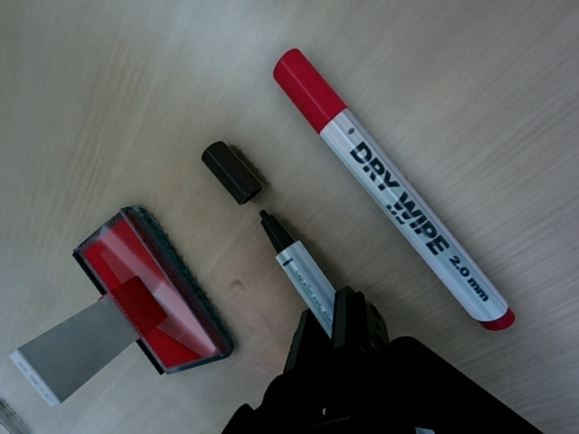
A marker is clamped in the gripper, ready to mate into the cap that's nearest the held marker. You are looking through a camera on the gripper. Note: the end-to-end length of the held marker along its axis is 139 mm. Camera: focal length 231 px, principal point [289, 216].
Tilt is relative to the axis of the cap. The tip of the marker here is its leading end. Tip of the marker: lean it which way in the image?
Left

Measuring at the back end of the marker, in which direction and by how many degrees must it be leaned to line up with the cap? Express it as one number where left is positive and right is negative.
-6°

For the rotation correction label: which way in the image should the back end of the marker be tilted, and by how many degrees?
Right, 6°

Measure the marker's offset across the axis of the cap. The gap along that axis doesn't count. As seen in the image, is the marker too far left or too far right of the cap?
Too far left

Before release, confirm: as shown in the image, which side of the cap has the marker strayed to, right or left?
Left

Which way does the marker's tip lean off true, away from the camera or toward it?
Away

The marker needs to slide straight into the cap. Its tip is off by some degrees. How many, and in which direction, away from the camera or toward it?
11 degrees, away from the camera.

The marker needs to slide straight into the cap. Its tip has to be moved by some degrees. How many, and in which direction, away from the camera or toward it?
11 degrees, toward the camera.
